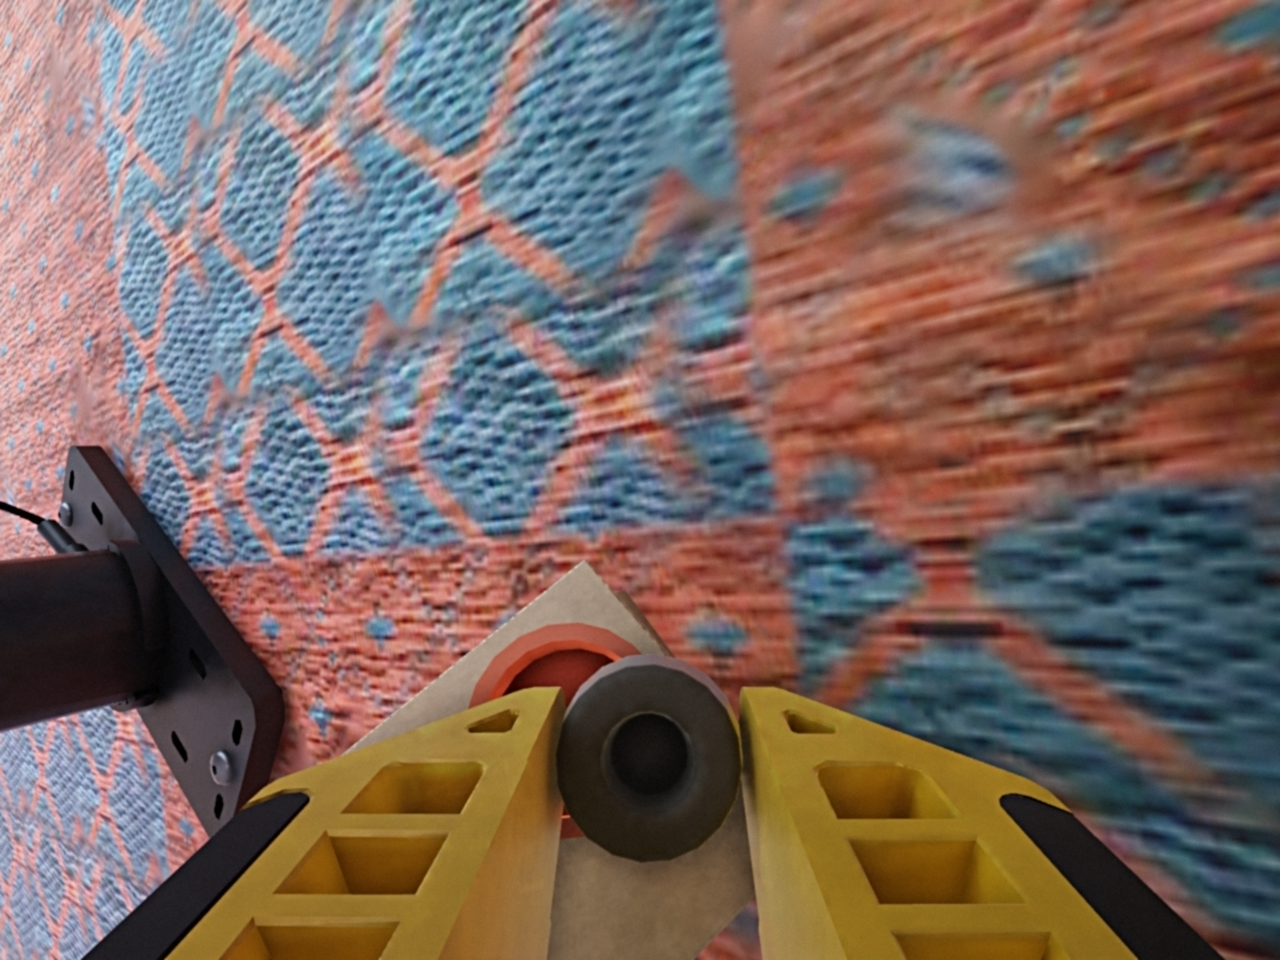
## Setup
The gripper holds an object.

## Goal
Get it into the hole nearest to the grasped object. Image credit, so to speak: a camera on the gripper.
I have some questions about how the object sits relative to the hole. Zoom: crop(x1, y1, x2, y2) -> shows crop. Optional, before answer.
crop(370, 390, 940, 960)
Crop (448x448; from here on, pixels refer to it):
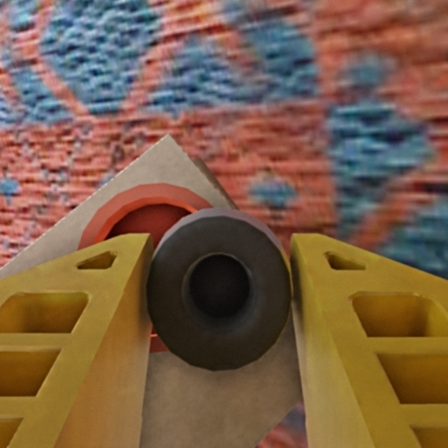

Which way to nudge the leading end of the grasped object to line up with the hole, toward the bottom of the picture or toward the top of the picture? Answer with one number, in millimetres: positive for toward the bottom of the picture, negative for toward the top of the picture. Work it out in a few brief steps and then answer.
Leading end at [220, 280], hole at [154, 263]
Gap along the axis ≈ 12.3 mm
Pushed straight in, it lands at [219, 283]
Its miss has a component of 20.3 px toward the bottom of the picture
Scale that way ≈ 5.27 px/mm
Offset = 20.3 / 5.27 = 3.9 mm
=> -3.9

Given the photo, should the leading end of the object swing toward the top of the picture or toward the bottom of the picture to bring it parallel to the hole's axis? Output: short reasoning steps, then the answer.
Leading end at [220, 280]
10 mm back along its center line: [218, 288]
If it were straight, that would be at [220, 277]
The difference has a component of 11.5 px toward the bottom of the picture
At about 6.56 px/mm, that's 11.5 / 6.56 = 1.8 mm
Its tail end leans asin(1.8 / 10) = 10° that way, so its leading end points toward the top of the picture
=> Down

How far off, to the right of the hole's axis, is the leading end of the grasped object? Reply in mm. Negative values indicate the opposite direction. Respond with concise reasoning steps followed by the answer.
Leading end at [220, 280], hole at [154, 263]
Gap along the axis ≈ 12.3 mm
Pushed straight in, it lands at [219, 283]
Its miss has a component of 64.9 px to the right
Scale that way ≈ 4.97 px/mm
Offset = 64.9 / 4.97 = 13.1 mm
=> 13.1

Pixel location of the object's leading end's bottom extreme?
[220, 358]

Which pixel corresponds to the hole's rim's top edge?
[157, 195]

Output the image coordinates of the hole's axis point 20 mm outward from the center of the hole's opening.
[143, 254]

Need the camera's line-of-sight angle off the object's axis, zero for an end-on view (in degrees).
8°

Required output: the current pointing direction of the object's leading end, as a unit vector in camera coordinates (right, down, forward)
[0.03, 0.22, 0.97]
